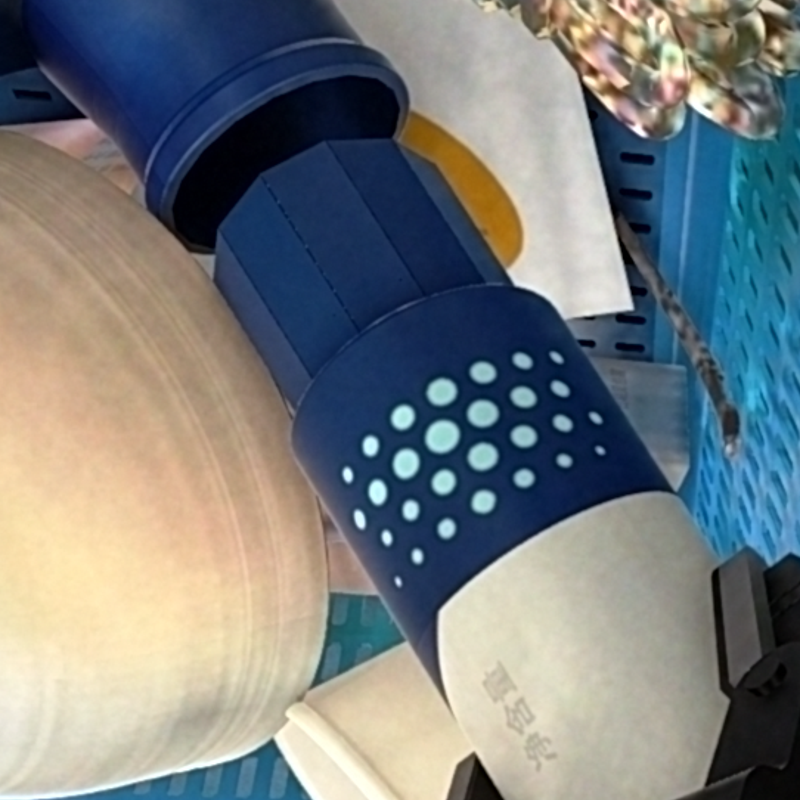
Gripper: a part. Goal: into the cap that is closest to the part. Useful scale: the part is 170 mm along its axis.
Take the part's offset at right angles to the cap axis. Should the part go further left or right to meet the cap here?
right
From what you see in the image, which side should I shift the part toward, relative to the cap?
The right
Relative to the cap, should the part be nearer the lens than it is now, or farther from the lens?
Farther
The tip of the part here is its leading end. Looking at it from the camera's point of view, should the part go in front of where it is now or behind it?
behind
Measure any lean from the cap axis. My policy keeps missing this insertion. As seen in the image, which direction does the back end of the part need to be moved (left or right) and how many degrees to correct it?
Right, 2 degrees
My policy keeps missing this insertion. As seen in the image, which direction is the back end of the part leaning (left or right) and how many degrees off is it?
Left, 2 degrees
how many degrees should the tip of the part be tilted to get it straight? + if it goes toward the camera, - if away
+17°
